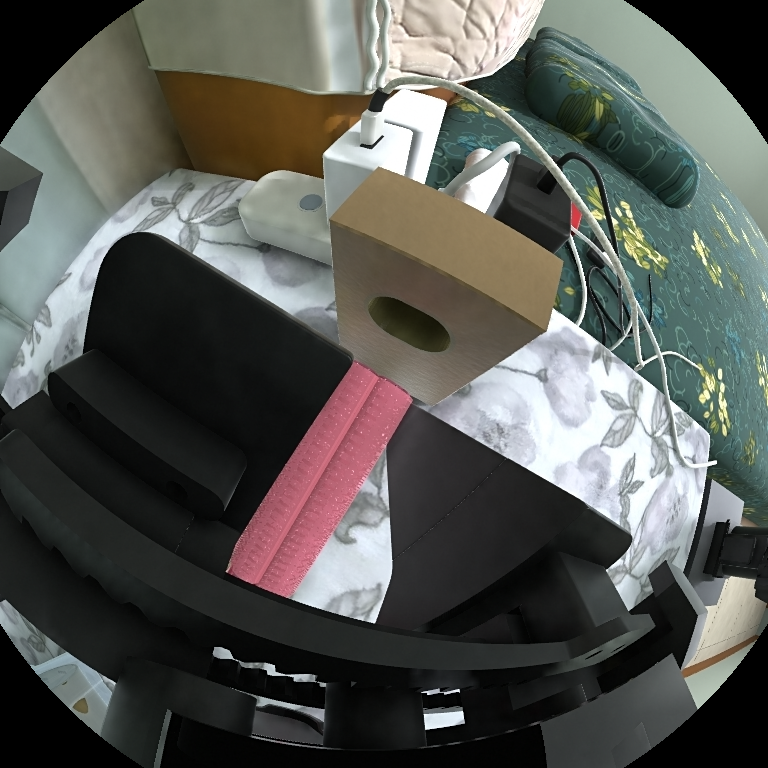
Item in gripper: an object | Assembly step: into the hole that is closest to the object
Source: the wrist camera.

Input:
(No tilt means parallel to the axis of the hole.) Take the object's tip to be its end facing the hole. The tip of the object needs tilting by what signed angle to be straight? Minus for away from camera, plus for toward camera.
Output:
-8°

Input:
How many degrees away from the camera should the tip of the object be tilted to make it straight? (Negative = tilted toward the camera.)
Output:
8°

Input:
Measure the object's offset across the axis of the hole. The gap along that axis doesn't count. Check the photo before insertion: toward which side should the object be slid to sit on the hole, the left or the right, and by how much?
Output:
The right, 0.7 mm

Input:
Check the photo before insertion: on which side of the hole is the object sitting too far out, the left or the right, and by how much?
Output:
The left, 0.7 mm

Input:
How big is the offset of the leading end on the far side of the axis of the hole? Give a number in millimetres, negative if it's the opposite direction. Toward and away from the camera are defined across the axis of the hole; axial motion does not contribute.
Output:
8.4

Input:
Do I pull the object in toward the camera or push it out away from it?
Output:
Pull it in toward the camera, 8.4 mm.

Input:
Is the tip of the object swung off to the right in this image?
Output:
Yes.

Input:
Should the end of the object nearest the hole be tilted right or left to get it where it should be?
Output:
left

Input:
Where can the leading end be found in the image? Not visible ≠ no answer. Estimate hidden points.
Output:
(378, 377)

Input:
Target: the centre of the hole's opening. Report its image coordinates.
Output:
(408, 326)

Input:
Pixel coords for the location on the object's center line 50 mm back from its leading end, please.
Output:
(303, 504)

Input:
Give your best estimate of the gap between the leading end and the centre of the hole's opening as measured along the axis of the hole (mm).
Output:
17.4 mm

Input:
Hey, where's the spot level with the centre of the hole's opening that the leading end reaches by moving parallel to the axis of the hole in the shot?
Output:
(401, 334)
